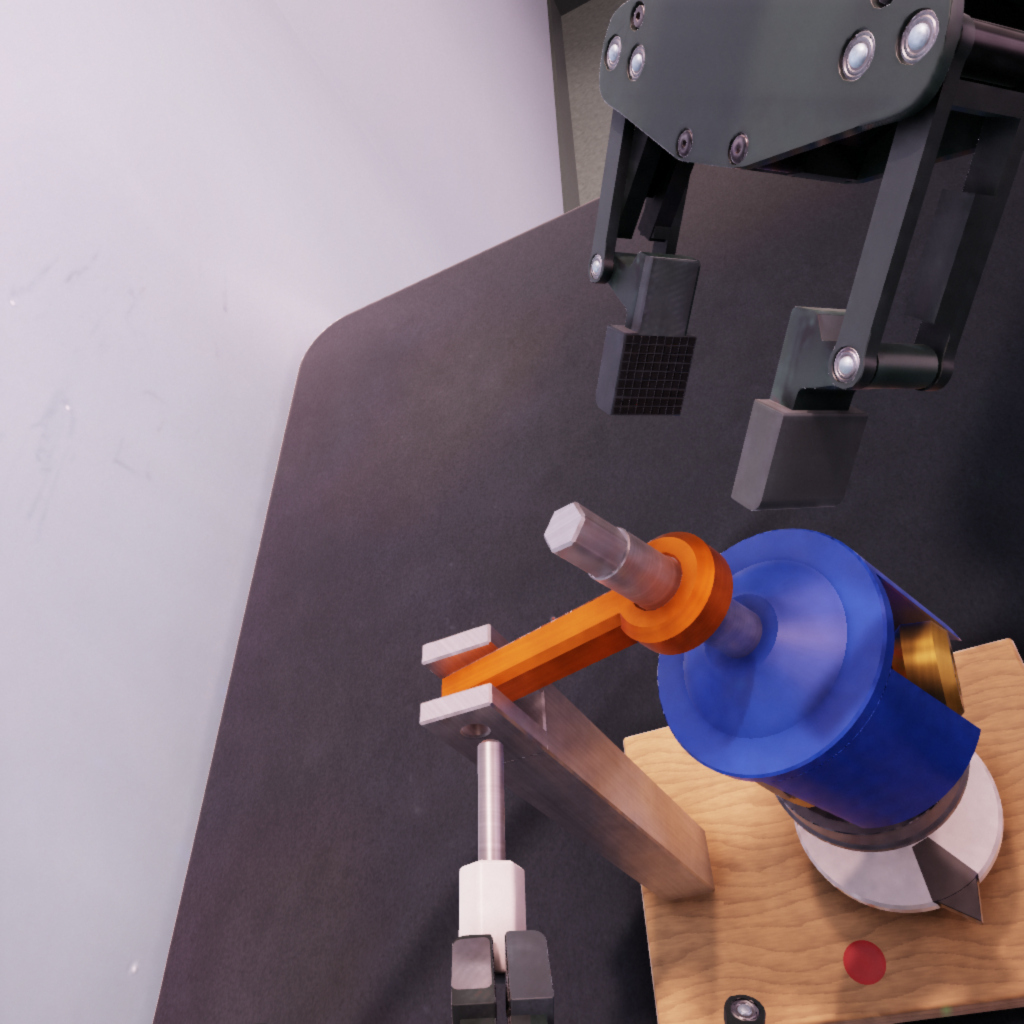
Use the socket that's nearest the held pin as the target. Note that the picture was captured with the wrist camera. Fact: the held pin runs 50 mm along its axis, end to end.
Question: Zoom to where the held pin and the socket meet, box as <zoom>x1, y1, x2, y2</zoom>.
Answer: <zoom>400, 690, 610, 900</zoom>
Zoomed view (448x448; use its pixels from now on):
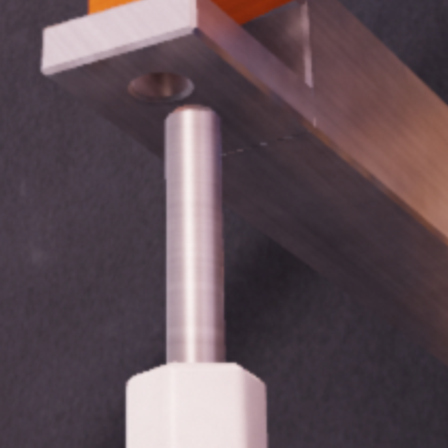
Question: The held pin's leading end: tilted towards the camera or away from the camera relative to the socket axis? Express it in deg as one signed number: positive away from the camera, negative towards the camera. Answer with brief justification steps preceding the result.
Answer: If it were straight, the held pin would be seen about 65° from end-on
It's seen about 69° from end-on
Its tail end leans 69 - 65 = 4° away from the camera, so its leading end points towards the camera
Final answer: -4
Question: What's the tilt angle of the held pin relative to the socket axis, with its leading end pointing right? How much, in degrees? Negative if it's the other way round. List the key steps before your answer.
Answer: Leading end at (193, 112)
30 mm back along its center line: (196, 397)
If it were straight, that would be at (196, 390)
The difference has a component of 0.4 px left
At about 9.91 px/mm, that's 0.4 / 9.91 = 0.0 mm
Its tail end leans asin(0.0 / 30) = 0° that way
Final answer: 0
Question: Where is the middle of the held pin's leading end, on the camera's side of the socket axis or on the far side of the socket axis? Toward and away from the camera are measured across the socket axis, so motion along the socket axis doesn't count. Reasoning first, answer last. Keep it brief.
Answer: Leading end at (193, 112), socket at (161, 86)
Gap along the axis ≈ 5.2 mm
Pushed straight in, it lands at (192, 69)
Its miss has a component of 16.7 px towards the camera
Scale that way ≈ 4.03 px/mm
Offset = 16.7 / 4.03 = 4.1 mm
Final answer: camera's side
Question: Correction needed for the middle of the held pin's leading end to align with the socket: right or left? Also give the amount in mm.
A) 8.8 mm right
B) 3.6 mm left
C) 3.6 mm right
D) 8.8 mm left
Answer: B
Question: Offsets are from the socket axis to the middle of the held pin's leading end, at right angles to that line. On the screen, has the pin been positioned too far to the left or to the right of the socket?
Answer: It has been positioned too far to the right.
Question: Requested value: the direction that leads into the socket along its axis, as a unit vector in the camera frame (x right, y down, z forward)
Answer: [-0.03, -0.77, 0.64]
